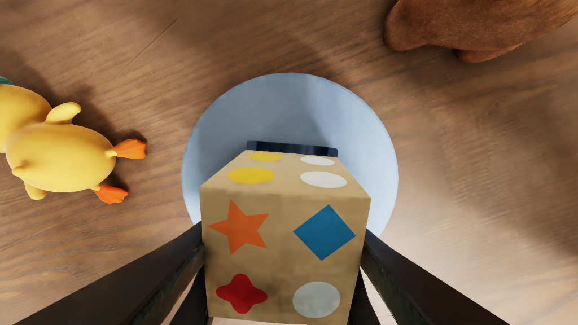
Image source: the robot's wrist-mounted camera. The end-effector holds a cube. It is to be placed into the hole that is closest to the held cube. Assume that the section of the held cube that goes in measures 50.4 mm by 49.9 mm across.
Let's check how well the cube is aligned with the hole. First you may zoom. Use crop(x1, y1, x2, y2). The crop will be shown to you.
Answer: crop(190, 100, 390, 300)
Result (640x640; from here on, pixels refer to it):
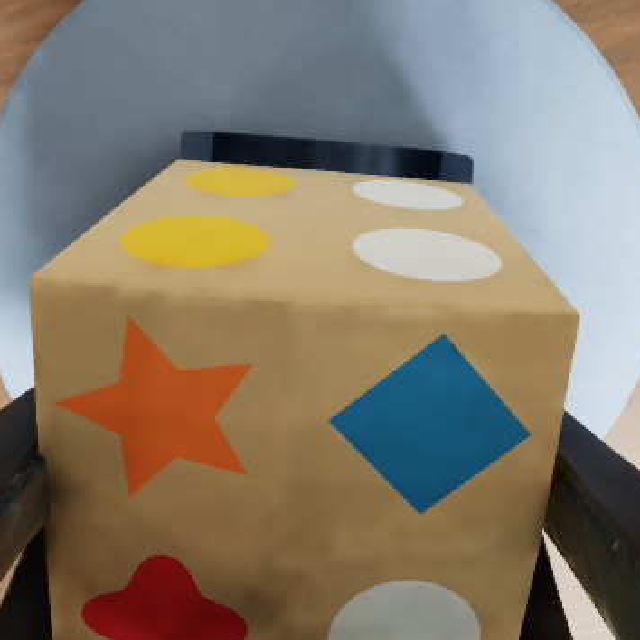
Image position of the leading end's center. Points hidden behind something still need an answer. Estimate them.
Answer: (311, 305)
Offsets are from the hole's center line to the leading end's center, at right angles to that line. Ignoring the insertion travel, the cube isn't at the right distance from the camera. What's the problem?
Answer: It's too far from the camera.
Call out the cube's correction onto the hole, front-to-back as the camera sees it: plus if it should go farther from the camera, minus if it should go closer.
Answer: -3.3 mm
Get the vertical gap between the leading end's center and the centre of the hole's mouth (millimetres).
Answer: 2.3
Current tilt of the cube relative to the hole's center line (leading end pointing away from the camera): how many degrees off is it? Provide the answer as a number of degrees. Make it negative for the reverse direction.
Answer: -5
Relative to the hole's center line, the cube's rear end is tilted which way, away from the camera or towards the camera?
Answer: away
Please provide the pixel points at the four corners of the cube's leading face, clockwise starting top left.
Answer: (175, 156), (470, 181), (431, 436), (170, 413)
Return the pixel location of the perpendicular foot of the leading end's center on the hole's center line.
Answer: (313, 287)
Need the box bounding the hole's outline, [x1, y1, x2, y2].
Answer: [165, 124, 478, 427]
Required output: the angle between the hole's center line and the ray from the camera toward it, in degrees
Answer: 19
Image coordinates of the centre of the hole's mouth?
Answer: (314, 283)
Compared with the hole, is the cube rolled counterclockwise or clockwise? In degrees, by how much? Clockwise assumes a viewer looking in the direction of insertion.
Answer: 1° counterclockwise
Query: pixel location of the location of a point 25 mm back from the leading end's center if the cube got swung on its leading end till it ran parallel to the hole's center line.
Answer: (304, 372)
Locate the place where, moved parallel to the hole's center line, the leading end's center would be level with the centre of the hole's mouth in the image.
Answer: (311, 300)
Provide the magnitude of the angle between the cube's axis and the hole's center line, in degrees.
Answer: 5
